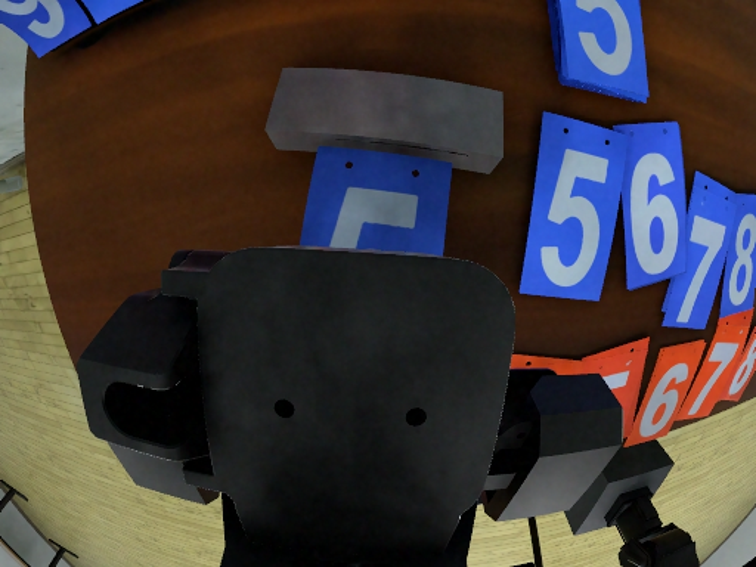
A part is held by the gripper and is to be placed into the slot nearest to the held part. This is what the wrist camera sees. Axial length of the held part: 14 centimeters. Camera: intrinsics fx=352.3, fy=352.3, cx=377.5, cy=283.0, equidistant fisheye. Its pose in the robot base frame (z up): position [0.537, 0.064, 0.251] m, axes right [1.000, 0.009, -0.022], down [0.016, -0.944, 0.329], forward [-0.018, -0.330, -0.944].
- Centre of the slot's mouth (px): [400, 145]
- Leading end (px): [384, 151]
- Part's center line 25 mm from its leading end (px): [379, 191]
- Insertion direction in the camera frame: [0.12, -0.99, 0.08]
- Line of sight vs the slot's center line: 63°
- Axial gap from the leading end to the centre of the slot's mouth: 4.0 mm
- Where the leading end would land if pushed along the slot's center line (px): [385, 145]
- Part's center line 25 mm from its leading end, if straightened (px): [379, 191]
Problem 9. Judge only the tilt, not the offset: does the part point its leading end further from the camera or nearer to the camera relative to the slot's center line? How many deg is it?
1° further
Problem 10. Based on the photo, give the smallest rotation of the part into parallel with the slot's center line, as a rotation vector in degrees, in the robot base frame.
[1, 0, -1]
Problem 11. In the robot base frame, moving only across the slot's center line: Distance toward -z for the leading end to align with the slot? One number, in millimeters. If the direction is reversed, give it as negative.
-2.4
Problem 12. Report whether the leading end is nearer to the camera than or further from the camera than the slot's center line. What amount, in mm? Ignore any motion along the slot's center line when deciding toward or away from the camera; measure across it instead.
2.5 mm further
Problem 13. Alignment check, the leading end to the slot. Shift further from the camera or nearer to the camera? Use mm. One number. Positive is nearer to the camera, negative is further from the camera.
+2.5
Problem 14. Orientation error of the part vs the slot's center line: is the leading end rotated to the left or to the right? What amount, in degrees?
1° left
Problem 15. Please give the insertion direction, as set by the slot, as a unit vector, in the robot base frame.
[0.11, 0.91, -0.40]
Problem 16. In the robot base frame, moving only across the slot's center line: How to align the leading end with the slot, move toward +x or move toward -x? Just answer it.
+x
